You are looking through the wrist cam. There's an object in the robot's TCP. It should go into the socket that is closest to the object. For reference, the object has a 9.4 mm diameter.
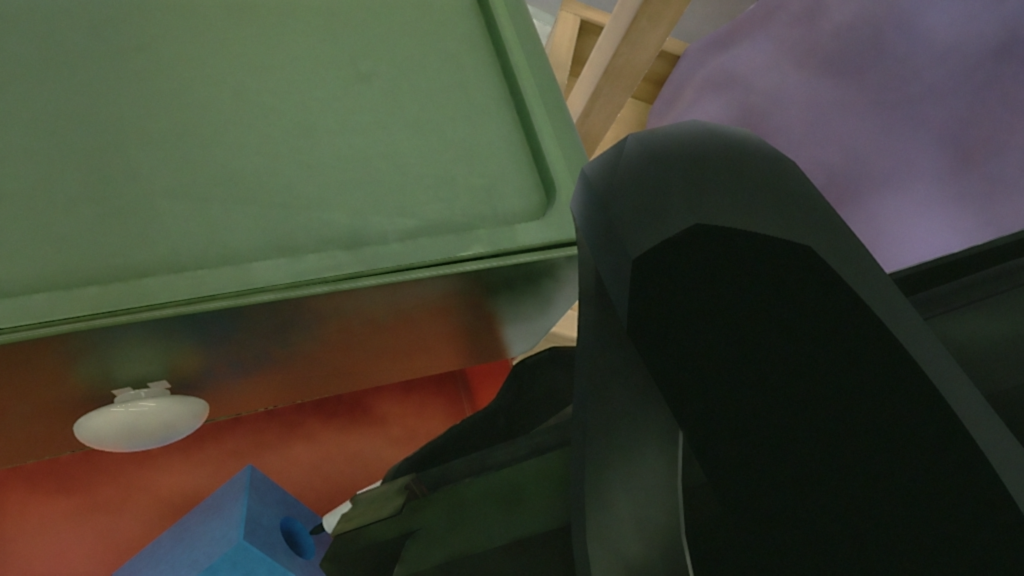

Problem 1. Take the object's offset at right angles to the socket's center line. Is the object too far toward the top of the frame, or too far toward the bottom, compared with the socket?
Too far toward the bottom

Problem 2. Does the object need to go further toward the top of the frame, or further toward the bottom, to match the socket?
Further toward the top

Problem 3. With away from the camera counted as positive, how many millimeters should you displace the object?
-1.6 mm

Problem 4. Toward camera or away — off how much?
1.6 mm away from the camera.

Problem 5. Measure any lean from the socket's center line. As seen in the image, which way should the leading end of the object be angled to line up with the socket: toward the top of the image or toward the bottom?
bottom

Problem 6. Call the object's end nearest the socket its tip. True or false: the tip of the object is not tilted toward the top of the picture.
False

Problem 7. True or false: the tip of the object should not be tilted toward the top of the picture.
True

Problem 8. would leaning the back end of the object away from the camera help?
yes

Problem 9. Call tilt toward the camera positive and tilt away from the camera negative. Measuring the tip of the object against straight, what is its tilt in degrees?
-5°
